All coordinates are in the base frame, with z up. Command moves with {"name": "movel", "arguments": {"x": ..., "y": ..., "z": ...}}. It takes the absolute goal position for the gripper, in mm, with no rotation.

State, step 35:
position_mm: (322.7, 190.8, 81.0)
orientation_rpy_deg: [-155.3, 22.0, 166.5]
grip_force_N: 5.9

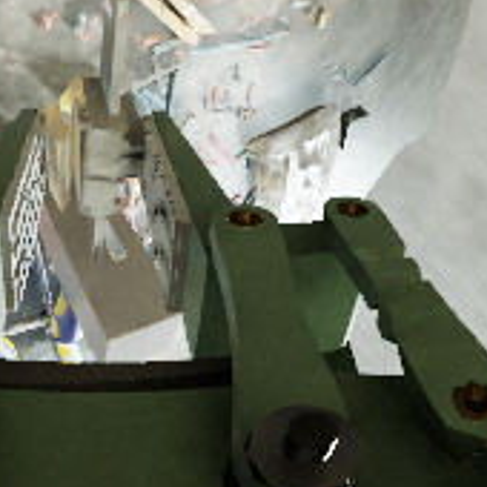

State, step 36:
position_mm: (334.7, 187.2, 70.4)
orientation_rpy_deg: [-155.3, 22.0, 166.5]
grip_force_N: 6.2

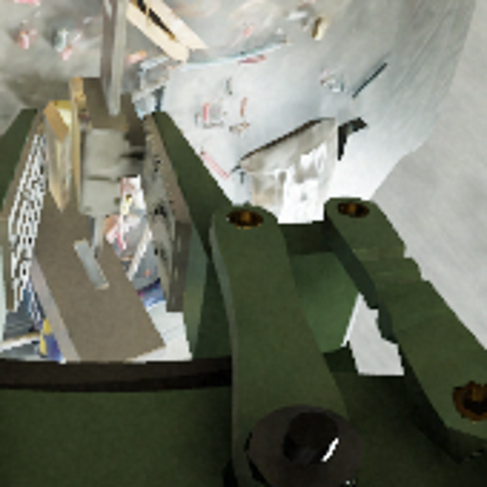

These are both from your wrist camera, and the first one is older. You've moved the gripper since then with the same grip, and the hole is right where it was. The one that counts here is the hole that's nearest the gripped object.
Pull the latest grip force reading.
6.2 N
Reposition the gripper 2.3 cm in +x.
{"name": "movel", "arguments": {"x": 357.7, "y": 187.2, "z": 70.4}}
